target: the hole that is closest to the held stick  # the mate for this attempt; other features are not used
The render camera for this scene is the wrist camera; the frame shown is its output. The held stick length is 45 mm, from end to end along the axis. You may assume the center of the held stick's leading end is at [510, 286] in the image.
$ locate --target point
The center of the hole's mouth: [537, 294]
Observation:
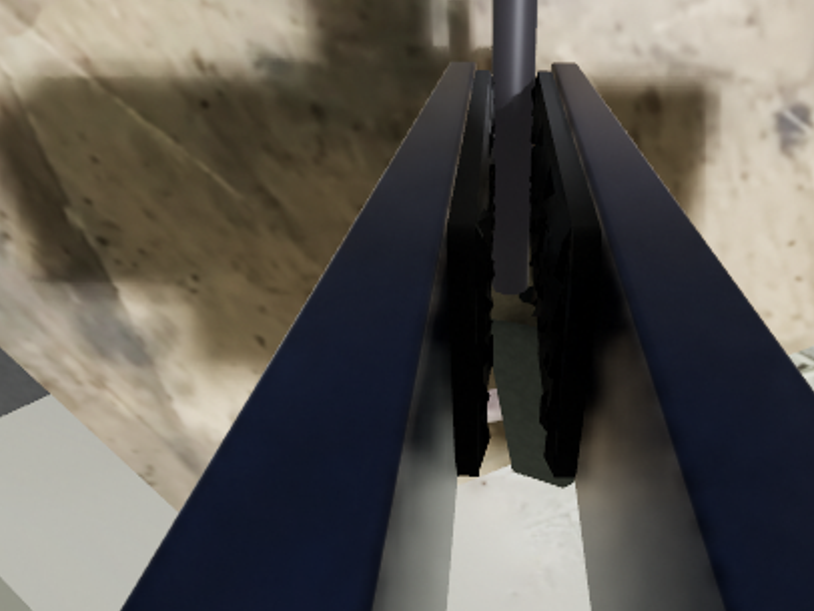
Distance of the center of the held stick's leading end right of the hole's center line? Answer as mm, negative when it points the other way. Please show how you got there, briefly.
Leading end at [510, 286], hole at [537, 294]
Gap along the axis ≈ 3.1 mm
Pushed straight in, it lands at [512, 302]
Its miss has a component of 25.9 px left
Scale that way ≈ 5.93 px/mm
Offset = 25.9 / 5.93 = 4.4 mm
Answer: -4.4
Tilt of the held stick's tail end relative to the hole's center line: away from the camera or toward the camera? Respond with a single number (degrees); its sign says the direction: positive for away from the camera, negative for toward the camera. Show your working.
If it were straight, the held stick would be seen about 61° from end-on
It's seen about 61° from end-on
Its tail end leans 61 - 61 = 0°
Answer: 0
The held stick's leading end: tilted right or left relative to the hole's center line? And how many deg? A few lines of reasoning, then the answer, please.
Leading end at [510, 286]
30 mm back along its center line: [513, 101]
If it were straight, that would be at [480, 103]
The difference has a component of 32.6 px right
At about 7.07 px/mm, that's 32.6 / 7.07 = 4.6 mm
Its tail end leans asin(4.6 / 30) = 9° that way, so its leading end points left
Answer: left, 9°
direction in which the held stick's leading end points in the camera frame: [-0.01, 0.88, 0.47]
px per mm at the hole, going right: 5.9
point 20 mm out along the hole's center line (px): [522, 182]
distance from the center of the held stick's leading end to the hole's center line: 4.6 mm
